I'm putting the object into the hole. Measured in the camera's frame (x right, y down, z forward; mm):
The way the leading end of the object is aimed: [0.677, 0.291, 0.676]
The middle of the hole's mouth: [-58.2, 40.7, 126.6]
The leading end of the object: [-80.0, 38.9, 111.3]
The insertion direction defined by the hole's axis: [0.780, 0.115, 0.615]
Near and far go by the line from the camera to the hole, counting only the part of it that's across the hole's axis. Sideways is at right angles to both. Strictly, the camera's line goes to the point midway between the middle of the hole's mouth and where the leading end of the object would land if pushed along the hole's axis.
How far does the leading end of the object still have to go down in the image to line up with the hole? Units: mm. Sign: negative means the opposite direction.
-0.9
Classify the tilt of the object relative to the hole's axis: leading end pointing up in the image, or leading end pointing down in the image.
down
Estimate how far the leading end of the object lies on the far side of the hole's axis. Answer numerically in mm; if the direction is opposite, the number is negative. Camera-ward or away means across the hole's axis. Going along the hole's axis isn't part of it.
1.7
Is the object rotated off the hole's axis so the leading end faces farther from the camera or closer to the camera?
farther
